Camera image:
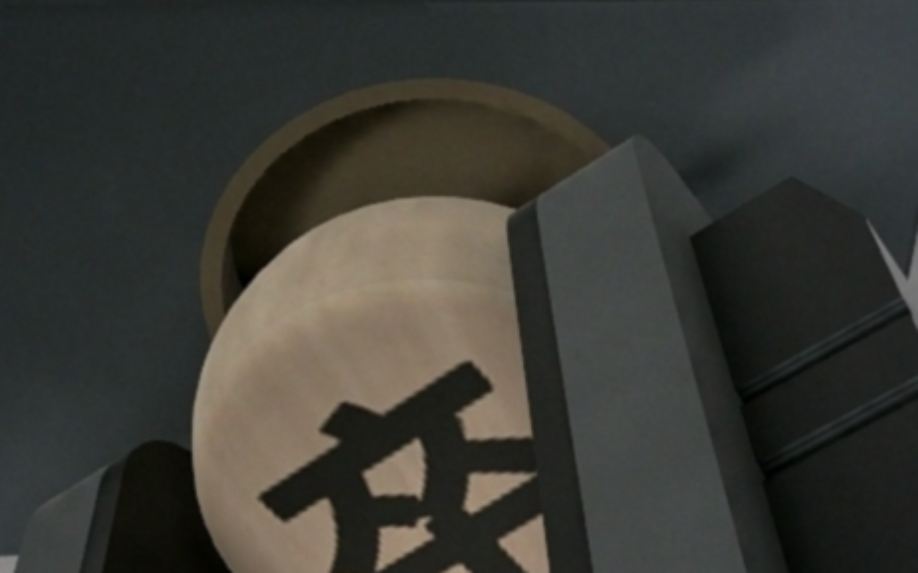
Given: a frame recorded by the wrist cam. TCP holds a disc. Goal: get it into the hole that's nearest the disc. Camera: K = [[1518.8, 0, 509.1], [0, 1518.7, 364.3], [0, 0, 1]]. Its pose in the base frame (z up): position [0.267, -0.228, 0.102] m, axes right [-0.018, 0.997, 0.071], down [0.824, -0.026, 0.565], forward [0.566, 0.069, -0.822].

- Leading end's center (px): (443, 381)
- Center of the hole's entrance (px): (434, 292)
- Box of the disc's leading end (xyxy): [228, 185, 659, 549]
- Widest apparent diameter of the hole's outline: 422 px
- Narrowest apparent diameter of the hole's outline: 358 px
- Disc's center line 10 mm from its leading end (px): (432, 493)
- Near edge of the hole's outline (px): (422, 98)
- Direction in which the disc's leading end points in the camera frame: [0.02, -0.53, 0.85]
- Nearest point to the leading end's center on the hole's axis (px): (440, 394)
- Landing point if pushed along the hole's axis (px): (437, 280)
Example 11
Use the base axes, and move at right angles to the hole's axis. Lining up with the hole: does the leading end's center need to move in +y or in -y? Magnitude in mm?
-y, 0.2 mm
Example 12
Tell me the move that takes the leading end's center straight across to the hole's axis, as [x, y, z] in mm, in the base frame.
[0.9, -0.2, 0.0]
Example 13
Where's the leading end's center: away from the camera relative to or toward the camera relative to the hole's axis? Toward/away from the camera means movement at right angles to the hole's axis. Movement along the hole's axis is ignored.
Toward
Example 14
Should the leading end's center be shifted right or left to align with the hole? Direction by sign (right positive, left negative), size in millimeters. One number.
-0.2
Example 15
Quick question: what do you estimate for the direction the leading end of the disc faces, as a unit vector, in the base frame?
[0.04, 0.09, -1.00]
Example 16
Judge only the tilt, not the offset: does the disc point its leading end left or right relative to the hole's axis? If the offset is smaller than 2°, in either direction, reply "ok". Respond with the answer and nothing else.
Right
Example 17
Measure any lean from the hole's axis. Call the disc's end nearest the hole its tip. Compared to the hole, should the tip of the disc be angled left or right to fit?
Left.
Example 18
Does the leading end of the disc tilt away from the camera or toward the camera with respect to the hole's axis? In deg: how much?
Away, 2°
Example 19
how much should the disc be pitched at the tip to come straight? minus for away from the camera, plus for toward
+2°
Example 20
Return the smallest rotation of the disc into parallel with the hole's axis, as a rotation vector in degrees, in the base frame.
[-5, 2, 0]
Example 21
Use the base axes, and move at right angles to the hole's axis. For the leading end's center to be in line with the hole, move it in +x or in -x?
+x
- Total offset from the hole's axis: 0.9 mm
